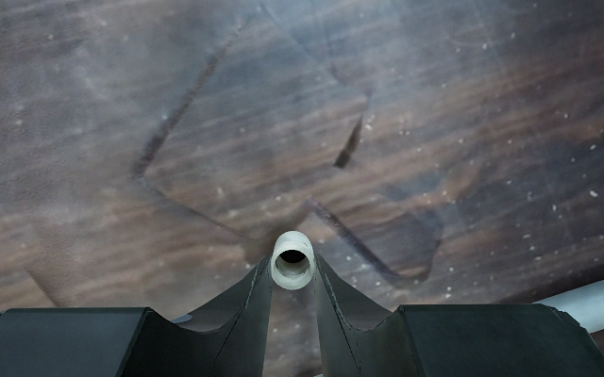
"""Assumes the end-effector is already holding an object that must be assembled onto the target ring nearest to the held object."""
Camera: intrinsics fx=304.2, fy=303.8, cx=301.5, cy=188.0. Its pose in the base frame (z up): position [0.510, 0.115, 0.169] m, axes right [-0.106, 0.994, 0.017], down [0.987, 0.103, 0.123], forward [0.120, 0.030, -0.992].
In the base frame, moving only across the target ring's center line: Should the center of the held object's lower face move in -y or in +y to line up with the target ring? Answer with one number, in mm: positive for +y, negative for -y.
+0.2
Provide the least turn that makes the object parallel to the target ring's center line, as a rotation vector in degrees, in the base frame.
[-1, 5, 0]
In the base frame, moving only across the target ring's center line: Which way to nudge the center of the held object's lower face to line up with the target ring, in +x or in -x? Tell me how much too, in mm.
-x, 0.3 mm
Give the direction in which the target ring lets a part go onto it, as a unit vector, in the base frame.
[0.00, 0.00, -1.00]
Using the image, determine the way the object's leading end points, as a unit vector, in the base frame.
[0.08, 0.02, -1.00]
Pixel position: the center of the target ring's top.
[293, 259]
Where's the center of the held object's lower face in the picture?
[292, 261]
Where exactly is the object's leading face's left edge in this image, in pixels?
[271, 260]
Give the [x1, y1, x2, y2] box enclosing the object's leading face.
[271, 240, 313, 282]
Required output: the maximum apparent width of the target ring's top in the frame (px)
42 px
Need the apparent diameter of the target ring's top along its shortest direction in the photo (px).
40 px
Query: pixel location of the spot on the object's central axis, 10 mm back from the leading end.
[292, 267]
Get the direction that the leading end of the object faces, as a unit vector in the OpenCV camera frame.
[0.00, -0.04, 1.00]
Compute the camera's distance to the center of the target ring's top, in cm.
15.8 cm
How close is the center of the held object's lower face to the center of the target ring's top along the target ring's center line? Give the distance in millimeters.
2.0 mm
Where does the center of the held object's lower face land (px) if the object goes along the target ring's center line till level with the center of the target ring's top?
[292, 260]
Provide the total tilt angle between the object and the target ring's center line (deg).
5°
